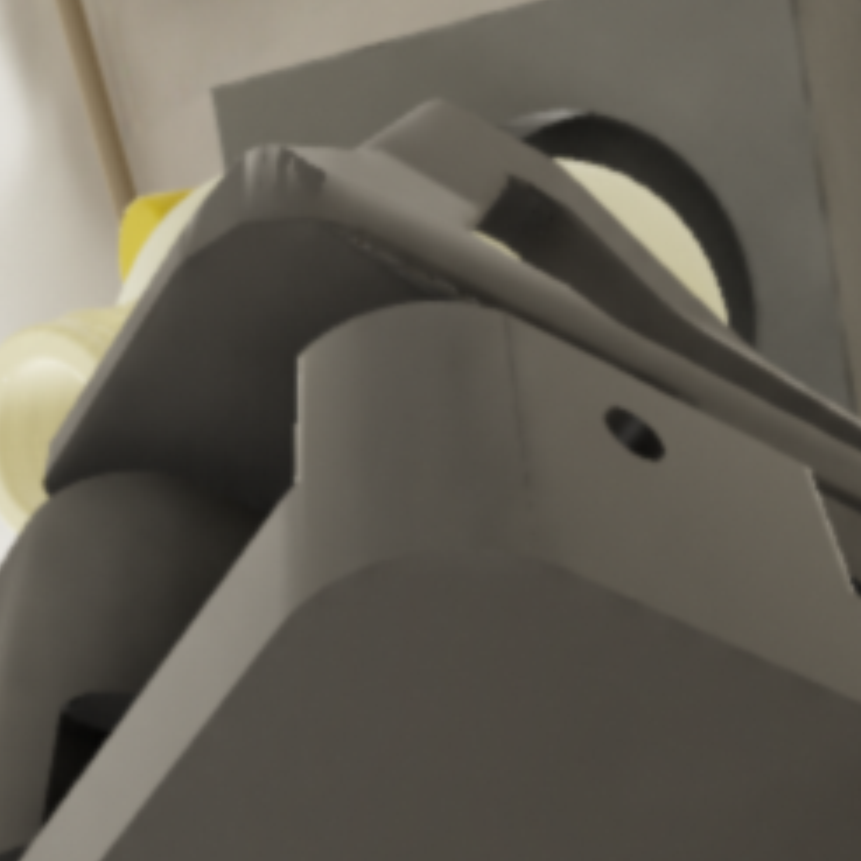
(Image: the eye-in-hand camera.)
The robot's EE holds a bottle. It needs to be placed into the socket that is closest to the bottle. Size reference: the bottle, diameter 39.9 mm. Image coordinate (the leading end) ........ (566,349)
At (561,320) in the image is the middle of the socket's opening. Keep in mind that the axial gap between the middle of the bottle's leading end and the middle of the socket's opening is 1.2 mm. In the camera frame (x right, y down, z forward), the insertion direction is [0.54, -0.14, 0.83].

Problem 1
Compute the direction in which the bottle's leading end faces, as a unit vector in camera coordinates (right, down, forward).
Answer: [0.55, -0.12, 0.82]

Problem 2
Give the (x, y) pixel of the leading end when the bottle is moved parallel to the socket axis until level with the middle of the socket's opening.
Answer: (572,348)

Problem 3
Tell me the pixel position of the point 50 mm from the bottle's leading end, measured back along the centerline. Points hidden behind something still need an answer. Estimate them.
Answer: (262,403)

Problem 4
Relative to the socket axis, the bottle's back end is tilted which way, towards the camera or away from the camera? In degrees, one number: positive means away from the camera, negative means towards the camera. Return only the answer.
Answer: 1

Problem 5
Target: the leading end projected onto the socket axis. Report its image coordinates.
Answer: (556,321)

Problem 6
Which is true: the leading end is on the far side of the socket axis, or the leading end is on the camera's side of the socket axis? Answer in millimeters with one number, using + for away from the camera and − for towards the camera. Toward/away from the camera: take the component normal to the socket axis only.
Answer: -0.5

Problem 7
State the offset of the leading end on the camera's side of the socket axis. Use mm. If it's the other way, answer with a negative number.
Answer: 0.5

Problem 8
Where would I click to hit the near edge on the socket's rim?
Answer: (751,280)

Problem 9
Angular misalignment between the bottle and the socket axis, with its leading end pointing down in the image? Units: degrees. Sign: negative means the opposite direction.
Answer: 1

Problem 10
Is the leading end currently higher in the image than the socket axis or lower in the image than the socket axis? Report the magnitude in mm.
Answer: Lower, 3.1 mm
